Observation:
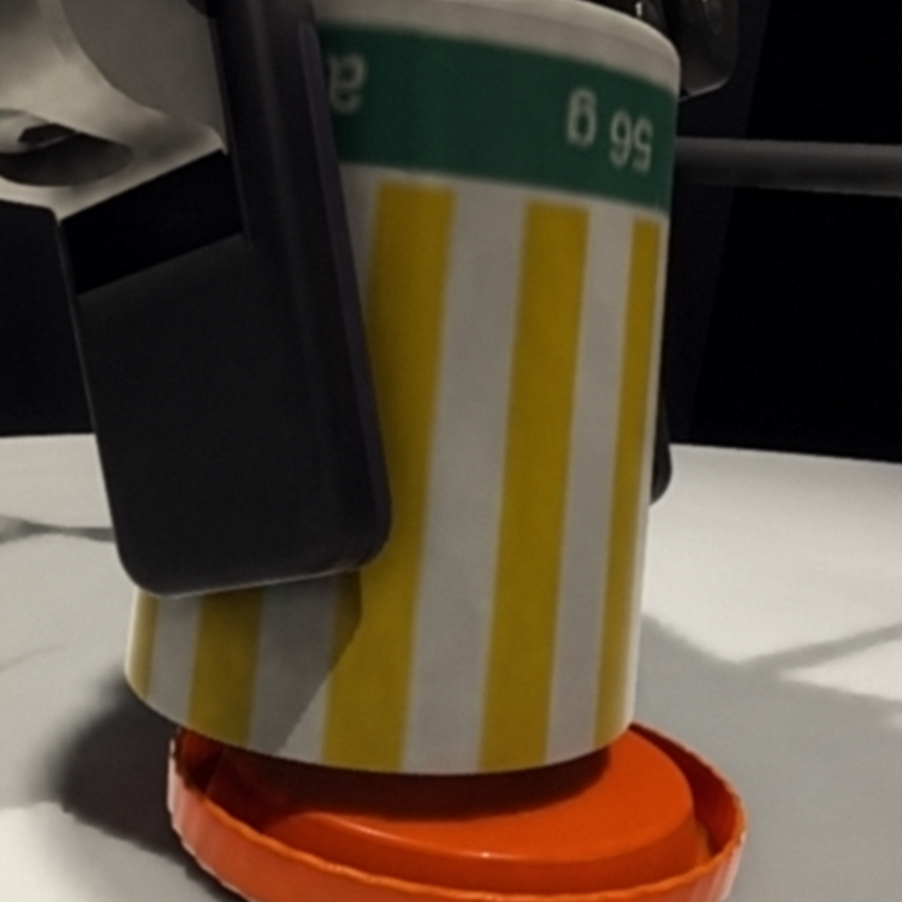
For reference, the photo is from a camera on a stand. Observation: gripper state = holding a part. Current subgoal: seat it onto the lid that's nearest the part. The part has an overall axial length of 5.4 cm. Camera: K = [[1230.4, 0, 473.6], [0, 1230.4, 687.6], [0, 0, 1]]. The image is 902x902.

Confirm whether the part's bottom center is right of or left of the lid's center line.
Left

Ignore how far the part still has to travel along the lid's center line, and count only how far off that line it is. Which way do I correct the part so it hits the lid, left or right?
right

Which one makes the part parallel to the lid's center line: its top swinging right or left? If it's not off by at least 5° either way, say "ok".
ok

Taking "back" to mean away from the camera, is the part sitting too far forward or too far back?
too far back

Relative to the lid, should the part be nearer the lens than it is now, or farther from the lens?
Nearer

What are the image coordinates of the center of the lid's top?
(464, 749)

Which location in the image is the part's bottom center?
(384, 675)

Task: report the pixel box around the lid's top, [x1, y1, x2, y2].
[229, 673, 693, 854]

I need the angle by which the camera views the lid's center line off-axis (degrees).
69

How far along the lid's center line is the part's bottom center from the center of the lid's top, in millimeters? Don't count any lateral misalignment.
4.7 mm

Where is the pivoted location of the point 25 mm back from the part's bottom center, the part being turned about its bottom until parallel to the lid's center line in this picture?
(416, 402)

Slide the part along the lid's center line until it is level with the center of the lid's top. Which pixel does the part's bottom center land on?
(378, 722)

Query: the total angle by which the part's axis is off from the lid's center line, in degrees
1
